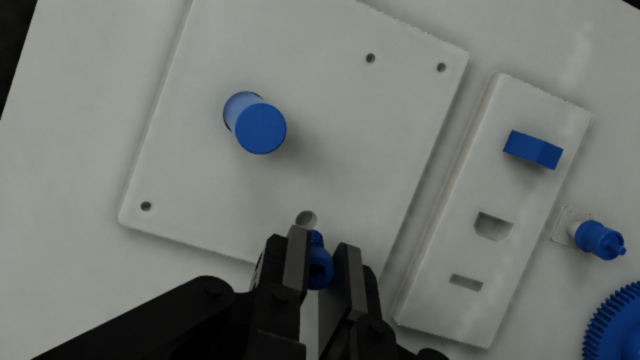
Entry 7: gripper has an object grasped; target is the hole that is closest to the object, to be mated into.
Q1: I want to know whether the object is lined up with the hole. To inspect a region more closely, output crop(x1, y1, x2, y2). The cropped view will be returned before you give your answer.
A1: crop(270, 200, 370, 300)
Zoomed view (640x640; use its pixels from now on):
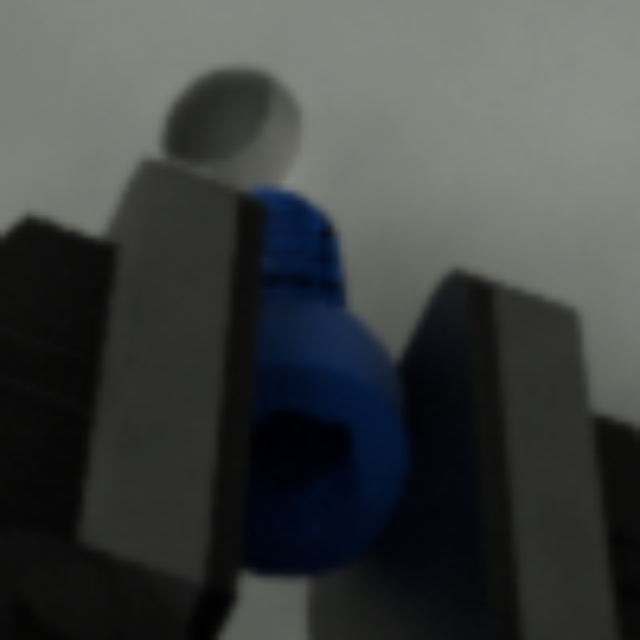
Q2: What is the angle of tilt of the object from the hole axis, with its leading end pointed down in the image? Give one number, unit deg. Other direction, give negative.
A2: -5
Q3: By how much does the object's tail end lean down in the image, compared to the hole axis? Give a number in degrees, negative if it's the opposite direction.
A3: 5
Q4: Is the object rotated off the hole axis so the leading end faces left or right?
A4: Right
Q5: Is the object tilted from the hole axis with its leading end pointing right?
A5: Yes
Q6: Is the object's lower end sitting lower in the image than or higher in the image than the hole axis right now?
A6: Lower
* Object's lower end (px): (269,249)
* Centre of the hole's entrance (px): (234,137)
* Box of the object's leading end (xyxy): [200, 185, 338, 312]
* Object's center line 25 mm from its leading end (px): (287,444)
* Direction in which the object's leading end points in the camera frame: [-0.05, -0.32, 0.95]
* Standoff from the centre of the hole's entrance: 17 mm
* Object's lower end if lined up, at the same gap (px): (293,219)
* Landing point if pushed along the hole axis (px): (211,165)
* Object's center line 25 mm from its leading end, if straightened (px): (373,398)
